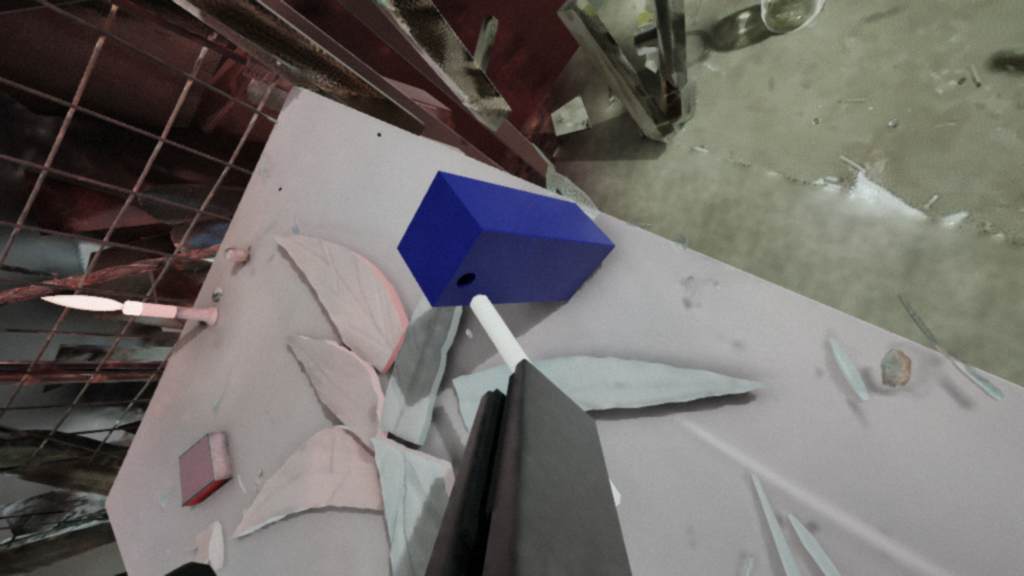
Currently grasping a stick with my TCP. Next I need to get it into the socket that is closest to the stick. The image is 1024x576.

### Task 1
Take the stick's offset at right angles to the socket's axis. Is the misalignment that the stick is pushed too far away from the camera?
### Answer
Yes
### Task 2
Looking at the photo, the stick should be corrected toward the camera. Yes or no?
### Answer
Yes
